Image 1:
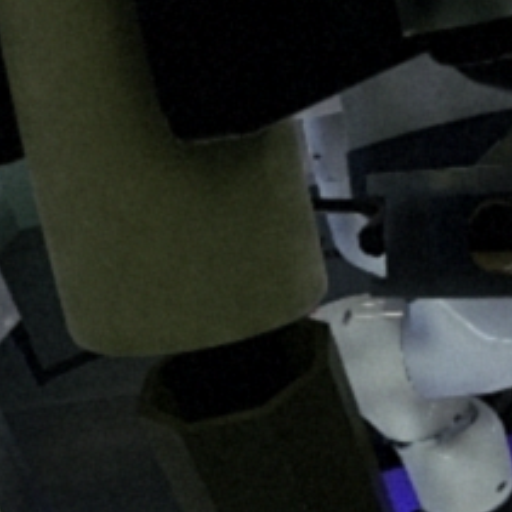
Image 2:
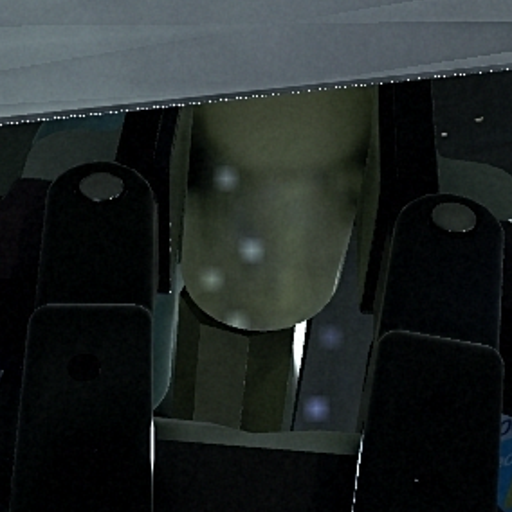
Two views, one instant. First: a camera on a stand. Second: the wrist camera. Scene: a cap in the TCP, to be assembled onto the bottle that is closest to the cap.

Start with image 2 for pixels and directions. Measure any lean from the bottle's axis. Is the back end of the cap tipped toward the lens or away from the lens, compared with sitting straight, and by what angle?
Toward the lens, 14°

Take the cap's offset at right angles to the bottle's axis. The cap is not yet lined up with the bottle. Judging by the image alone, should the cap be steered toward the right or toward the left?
Toward the left

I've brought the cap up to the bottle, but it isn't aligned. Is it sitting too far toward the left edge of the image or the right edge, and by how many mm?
The right edge, 2.0 mm

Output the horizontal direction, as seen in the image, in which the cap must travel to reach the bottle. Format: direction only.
left
